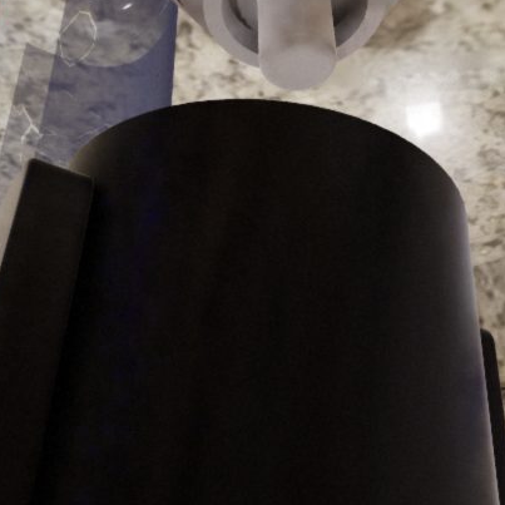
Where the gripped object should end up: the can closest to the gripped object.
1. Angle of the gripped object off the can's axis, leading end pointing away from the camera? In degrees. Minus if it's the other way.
-1

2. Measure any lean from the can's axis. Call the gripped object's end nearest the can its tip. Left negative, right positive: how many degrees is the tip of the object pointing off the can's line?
4°

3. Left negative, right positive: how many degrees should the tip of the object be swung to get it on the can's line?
-4°

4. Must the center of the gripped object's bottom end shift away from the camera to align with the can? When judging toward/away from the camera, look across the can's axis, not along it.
yes

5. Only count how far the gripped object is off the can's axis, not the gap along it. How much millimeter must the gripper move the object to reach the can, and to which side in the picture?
6.8 mm to the right

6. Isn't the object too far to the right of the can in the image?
No

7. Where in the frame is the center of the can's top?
(298, 67)

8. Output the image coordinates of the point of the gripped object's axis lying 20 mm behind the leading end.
(246, 380)

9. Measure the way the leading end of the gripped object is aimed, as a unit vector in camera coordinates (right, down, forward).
[0.09, -0.80, 0.59]

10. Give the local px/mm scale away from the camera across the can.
4.6

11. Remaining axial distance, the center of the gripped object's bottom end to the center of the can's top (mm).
31.1 mm

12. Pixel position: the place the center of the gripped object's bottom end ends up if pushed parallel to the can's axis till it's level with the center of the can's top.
(253, 60)

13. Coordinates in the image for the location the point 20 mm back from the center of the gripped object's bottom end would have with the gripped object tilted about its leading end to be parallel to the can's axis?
(259, 379)
